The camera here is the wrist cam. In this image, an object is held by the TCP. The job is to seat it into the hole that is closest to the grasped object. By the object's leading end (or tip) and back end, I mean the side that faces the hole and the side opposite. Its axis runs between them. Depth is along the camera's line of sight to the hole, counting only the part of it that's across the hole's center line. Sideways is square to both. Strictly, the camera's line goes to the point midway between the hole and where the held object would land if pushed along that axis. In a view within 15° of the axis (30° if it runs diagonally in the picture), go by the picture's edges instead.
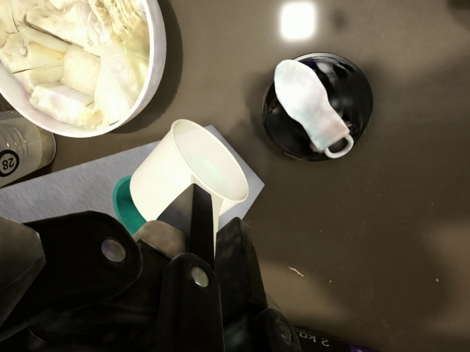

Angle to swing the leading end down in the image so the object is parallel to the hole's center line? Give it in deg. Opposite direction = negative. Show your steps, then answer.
Leading end at (165, 202)
30 mm back along its center line: (204, 167)
If it were straight, that would be at (203, 167)
The difference has a component of 0.8 px down in the image
At about 2.07 px/mm, that's 0.8 / 2.07 = 0.4 mm
Its back end leans asin(0.4 / 30) = 1° that way, so its leading end points up in the image
So: 1
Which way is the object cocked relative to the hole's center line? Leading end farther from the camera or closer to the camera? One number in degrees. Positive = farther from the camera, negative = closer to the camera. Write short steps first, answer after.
If it were straight, the object would be seen about 55° from end-on
It's seen about 56° from end-on
Its back end leans 56 - 55 = 1° farther from the camera, so its leading end points closer to the camera
So: -1
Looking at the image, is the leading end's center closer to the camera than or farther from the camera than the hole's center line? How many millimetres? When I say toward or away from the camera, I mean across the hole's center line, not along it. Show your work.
Leading end at (165, 202), hole at (156, 212)
Gap along the axis ≈ 9.7 mm
Pushed straight in, it lands at (154, 213)
Its miss has a component of 2.2 px closer to the camera
Scale that way ≈ 1.18 px/mm
Offset = 2.2 / 1.18 = 1.9 mm
So: 1.9 mm closer
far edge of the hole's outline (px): (174, 195)
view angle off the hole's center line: 53 deg
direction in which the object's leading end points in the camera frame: [-0.71, 0.60, 0.37]
